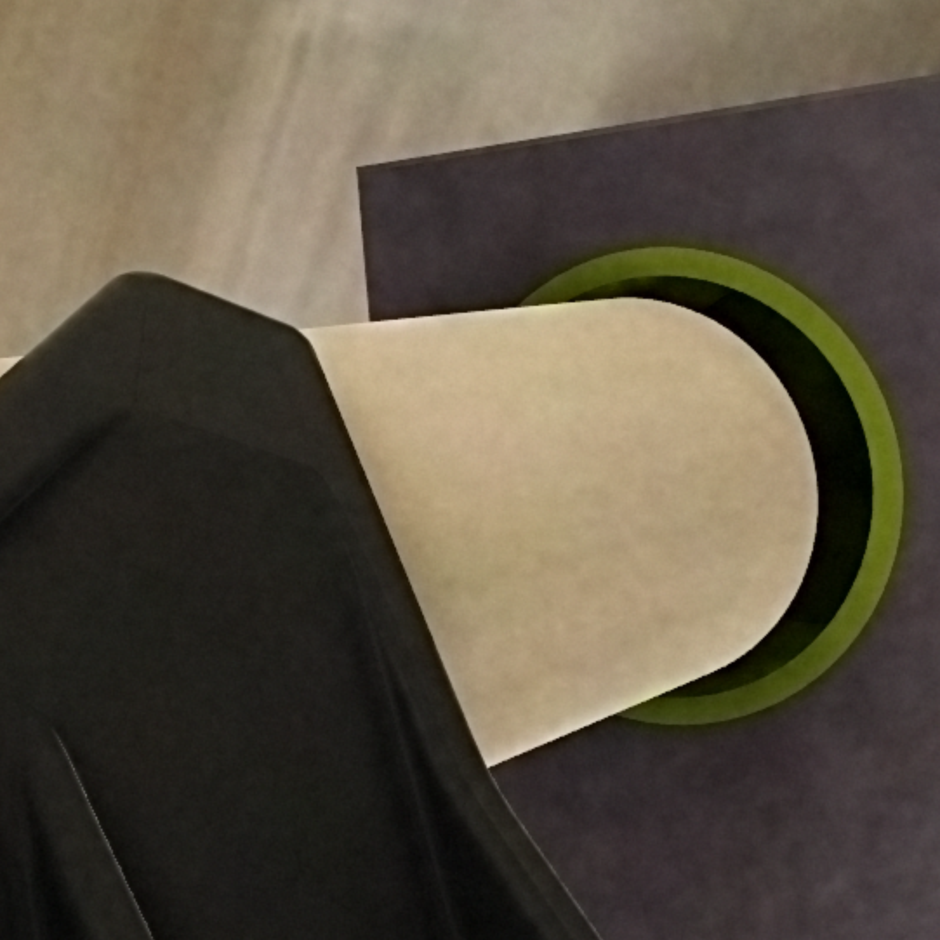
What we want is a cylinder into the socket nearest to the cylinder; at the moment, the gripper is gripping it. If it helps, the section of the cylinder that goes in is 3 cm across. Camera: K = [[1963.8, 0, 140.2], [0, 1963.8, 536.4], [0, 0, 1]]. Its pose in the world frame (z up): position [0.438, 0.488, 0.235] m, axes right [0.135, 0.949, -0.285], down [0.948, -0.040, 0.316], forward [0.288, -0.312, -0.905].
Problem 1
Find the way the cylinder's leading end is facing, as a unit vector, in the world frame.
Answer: [0.17, 0.40, -0.90]
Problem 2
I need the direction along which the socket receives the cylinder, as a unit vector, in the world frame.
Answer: [0.20, 0.30, -0.93]
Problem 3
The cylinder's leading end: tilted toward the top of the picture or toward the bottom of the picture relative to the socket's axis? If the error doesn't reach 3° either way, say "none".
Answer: none
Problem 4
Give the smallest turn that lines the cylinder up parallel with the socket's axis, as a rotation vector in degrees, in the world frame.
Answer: [-6, -1, -2]
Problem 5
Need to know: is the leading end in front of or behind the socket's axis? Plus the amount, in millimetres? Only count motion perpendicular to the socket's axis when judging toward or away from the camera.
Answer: behind, 0.2 mm
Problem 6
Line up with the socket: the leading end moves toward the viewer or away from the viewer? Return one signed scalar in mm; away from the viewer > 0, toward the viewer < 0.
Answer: -0.2
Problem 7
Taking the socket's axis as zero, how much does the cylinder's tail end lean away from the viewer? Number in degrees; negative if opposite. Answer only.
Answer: +6
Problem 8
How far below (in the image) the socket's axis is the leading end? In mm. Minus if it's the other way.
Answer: -0.3
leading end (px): (635, 491)
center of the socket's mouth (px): (657, 488)
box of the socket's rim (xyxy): [469, 277, 871, 697]
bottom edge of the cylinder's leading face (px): (687, 678)
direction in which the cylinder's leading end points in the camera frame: [0.66, -0.14, 0.74]
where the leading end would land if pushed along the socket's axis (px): (655, 486)
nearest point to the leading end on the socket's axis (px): (638, 494)
